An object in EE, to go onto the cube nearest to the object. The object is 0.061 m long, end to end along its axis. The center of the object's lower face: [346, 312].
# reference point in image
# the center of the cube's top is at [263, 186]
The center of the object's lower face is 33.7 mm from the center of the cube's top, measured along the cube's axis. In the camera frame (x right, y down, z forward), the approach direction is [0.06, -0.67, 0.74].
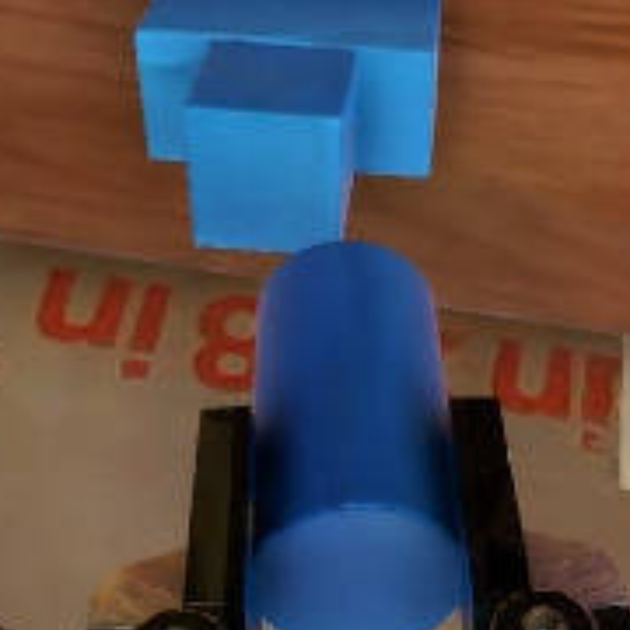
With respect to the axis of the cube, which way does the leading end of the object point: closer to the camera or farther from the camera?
farther

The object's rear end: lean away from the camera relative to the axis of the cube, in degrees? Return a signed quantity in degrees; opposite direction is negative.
-2.7

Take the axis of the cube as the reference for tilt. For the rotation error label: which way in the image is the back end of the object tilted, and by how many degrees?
Right, 7.0°

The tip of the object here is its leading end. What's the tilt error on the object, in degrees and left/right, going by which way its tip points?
7.0° left
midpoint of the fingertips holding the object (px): [352, 447]
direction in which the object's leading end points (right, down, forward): [-0.07, -0.66, 0.75]
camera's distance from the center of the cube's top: 23.9 cm
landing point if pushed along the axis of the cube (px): [365, 205]
